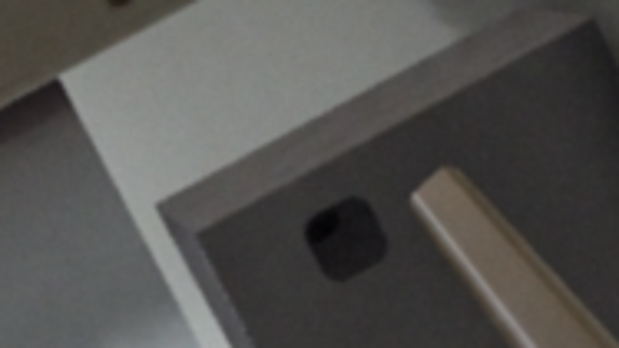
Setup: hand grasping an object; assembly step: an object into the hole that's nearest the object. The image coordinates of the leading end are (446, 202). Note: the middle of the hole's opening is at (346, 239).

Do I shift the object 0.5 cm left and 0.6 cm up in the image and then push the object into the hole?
Not yet. That move goes the wrong way. Tilt the object's tail end 5° right and 4° up in the image, pivoting on its leading end. Turn it 16° clockwise, as seen from its tail end. Shift the object 0.5 cm left and 0.6 cm down in the image. Then slide it straight in.
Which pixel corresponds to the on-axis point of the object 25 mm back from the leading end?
(482, 246)
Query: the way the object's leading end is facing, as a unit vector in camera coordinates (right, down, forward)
[-0.16, -0.24, 0.96]
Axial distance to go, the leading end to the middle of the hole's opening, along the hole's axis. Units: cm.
Unclear from nearly end-on: about 0.7 to 4 cm. A look from the side would settle it.
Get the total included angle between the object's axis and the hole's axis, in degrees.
6
